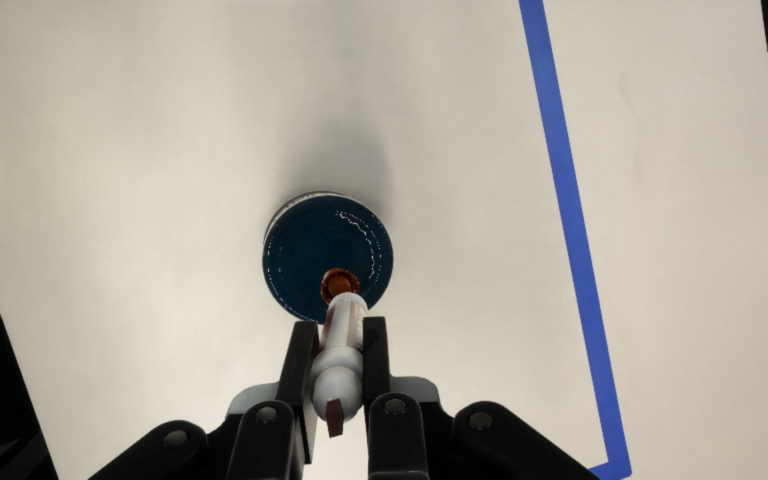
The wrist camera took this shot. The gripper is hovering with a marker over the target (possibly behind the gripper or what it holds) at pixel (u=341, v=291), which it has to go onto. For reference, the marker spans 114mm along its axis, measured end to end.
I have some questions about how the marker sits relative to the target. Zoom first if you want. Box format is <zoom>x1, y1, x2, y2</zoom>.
<zoom>300, 260, 400, 360</zoom>
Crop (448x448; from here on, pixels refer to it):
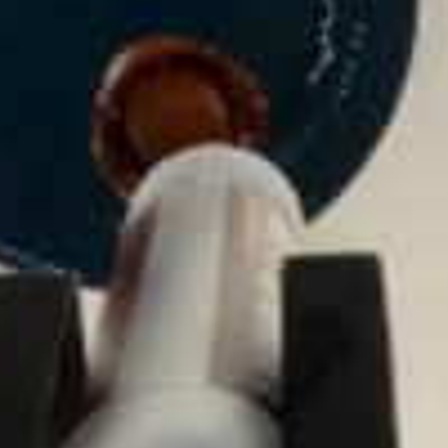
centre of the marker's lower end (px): (215, 231)
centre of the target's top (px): (186, 141)
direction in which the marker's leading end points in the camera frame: [-0.04, -0.08, 1.00]
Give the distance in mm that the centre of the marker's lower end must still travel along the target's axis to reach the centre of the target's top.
Hard to tell when looking along the axis: about 0 to 22 mm. A side view would settle it.
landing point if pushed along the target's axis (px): (204, 208)
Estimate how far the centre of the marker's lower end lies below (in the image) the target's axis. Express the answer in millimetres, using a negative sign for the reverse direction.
7.3
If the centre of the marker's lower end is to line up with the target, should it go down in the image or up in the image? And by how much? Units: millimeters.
7.3 mm up
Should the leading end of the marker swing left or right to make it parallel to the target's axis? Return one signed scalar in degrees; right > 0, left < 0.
-8
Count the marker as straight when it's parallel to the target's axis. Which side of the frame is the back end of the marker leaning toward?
Left
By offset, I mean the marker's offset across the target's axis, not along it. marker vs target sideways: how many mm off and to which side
1.9 mm, right
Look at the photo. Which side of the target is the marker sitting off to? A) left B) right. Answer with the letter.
B
